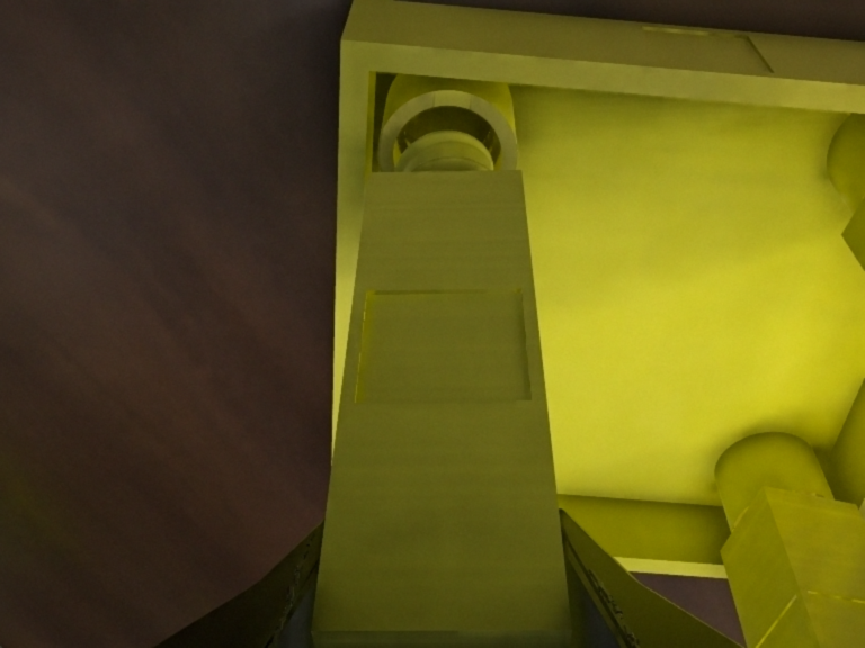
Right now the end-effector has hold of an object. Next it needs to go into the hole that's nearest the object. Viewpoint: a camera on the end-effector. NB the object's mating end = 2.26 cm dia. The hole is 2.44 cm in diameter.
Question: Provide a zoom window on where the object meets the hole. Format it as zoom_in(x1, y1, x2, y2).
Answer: zoom_in(180, 0, 670, 490)
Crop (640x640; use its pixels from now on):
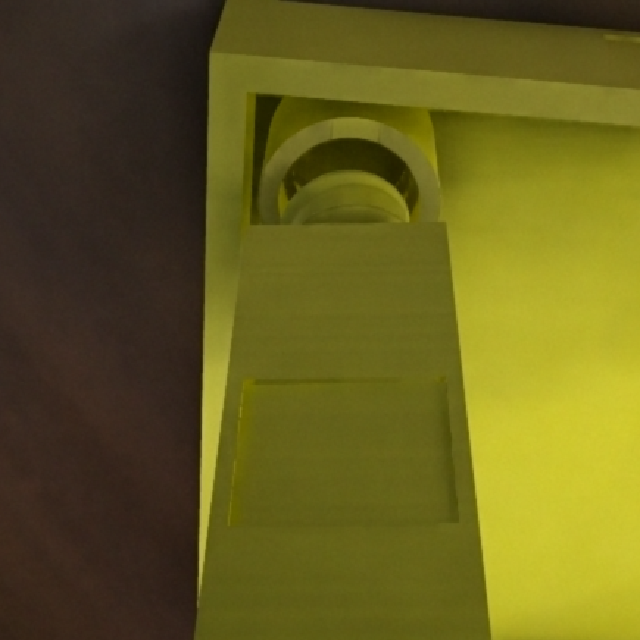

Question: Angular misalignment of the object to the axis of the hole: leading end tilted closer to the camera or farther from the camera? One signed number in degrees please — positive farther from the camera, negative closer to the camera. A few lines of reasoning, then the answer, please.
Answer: If it were straight, the object would be seen about 26° from end-on
It's seen about 31° from end-on
Its rear end leans 31 - 26 = 5° farther from the camera, so its leading end points closer to the camera
=> -5

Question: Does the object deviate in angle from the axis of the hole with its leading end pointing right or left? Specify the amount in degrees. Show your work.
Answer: Leading end at (349, 219)
50 mm back along its center line: (348, 405)
If it were straight, that would be at (343, 381)
The difference has a component of 5.5 px right
At about 7.15 px/mm, that's 5.5 / 7.15 = 0.8 mm
Its rear end leans asin(0.8 / 50) = 1° that way, so its leading end points left
=> Left, 1°
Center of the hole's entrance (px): (349, 204)
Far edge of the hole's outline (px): (347, 267)
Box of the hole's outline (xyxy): [278, 137, 420, 267]
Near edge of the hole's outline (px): (351, 137)
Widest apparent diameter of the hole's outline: 142 px
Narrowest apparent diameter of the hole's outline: 129 px
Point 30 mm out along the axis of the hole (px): (346, 289)
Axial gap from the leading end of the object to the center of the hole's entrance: 4.7 mm
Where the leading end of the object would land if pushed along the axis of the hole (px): (349, 207)
